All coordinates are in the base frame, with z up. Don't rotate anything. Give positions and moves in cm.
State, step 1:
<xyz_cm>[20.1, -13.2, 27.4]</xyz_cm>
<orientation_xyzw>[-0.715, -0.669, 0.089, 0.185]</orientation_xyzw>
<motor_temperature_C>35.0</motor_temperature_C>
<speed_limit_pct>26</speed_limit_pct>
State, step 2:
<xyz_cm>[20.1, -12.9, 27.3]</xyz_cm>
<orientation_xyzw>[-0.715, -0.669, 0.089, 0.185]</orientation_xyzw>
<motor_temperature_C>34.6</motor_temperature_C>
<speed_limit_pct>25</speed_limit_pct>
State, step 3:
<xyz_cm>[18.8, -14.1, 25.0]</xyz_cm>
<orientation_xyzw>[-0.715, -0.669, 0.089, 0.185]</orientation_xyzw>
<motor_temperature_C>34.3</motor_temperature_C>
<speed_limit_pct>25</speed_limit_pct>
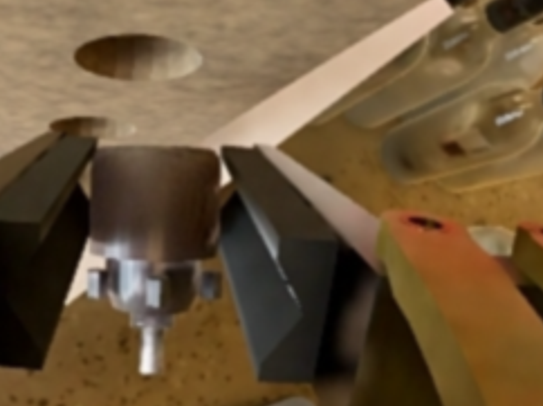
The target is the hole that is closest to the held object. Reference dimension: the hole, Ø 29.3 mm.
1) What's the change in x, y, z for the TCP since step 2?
[-1.3, -1.2, -2.3]
